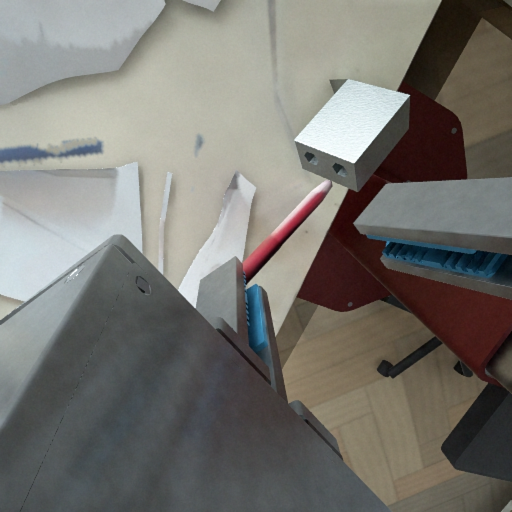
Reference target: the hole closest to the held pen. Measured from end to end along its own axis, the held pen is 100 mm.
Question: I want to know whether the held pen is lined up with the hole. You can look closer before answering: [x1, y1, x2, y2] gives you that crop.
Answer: [270, 140, 370, 240]
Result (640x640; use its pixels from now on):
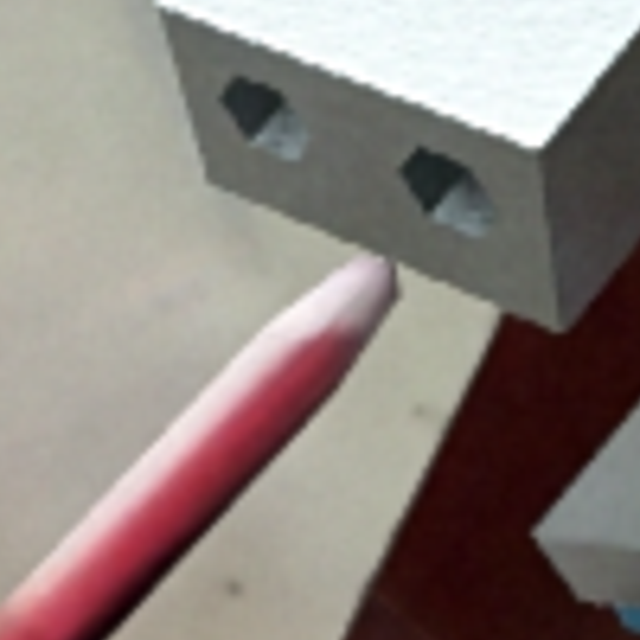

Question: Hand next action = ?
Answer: Tilt the held pen's back end 3 degrees to the right and 5 degrees away from the viewer, pivoting on its leading end. Then guide it straight in.
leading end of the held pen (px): (394, 261)
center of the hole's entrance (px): (447, 191)
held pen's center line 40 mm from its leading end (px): (114, 562)
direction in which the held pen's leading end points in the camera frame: [0.65, -0.69, 0.31]
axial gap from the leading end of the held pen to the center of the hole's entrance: 9 mm
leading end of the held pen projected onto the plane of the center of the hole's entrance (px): (451, 192)
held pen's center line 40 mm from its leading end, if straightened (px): (123, 588)
